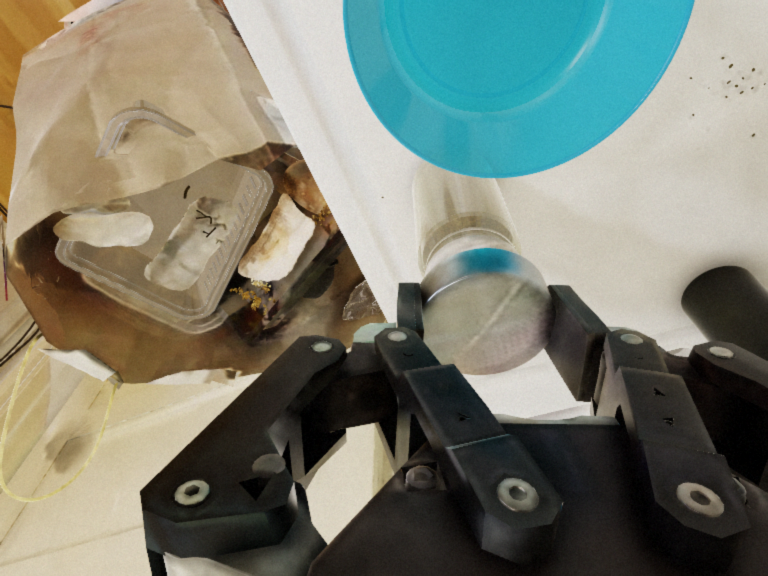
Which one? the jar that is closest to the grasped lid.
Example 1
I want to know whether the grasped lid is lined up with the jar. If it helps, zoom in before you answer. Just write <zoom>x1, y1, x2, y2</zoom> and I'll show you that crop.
<zoom>370, 180, 580, 390</zoom>
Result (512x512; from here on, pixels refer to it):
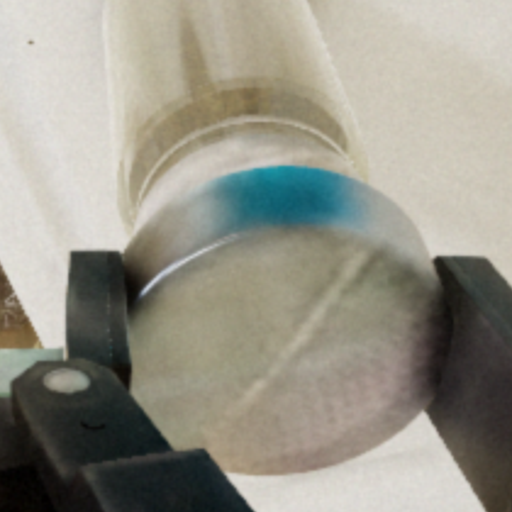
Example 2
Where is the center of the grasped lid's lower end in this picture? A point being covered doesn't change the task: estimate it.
(267, 296)
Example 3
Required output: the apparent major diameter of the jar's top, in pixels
250 px
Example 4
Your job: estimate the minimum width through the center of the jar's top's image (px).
195 px
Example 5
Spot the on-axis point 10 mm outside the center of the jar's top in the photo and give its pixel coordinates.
(266, 297)
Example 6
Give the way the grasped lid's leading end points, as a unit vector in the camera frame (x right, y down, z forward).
[0.02, -0.61, 0.79]
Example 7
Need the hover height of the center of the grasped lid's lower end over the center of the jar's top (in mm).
18 mm
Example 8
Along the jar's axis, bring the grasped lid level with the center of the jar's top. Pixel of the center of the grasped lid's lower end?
(250, 224)
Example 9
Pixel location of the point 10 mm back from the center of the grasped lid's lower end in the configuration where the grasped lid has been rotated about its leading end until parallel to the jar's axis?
(278, 342)
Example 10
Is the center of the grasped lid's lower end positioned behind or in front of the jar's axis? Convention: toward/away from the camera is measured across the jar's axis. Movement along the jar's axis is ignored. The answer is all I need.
In front
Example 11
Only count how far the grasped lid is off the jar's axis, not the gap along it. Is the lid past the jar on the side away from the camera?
No
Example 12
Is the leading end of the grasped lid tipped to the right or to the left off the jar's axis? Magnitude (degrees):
Right, 1°
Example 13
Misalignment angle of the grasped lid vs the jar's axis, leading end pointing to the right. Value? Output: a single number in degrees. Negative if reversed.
+1
